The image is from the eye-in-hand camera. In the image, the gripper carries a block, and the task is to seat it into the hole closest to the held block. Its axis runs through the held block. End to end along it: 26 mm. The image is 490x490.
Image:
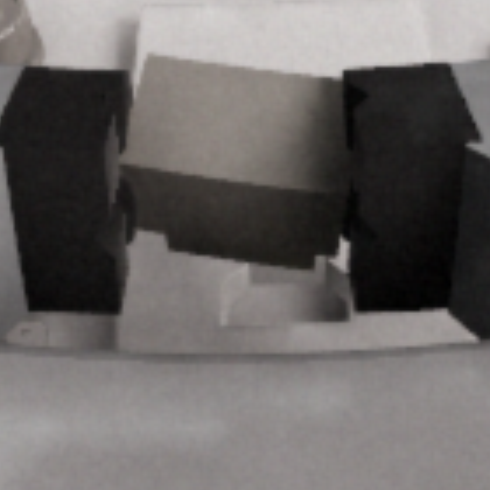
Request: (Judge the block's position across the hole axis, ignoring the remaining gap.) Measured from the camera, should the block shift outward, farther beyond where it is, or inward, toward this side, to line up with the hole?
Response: Outward
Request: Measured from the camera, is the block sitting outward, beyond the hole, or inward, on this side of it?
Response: Inward
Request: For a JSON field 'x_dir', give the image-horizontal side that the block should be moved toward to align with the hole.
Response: right
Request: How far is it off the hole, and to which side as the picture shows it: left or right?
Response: 4.9 mm to the left
